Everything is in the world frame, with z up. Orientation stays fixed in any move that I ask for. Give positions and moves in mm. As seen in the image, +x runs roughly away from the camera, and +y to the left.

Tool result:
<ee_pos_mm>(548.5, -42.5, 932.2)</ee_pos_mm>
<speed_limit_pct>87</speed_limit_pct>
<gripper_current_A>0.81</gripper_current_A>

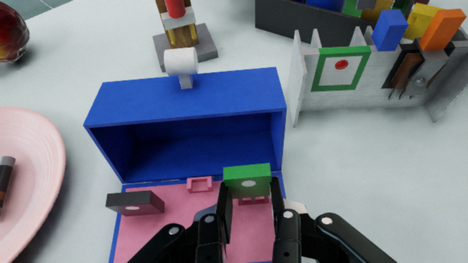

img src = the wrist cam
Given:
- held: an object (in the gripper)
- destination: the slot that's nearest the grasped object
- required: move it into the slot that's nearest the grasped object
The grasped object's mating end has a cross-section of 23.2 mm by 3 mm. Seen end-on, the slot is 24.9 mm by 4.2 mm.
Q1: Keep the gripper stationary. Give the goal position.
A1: (548.5, -42.5, 932.2)
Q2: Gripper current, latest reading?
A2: 0.81 A
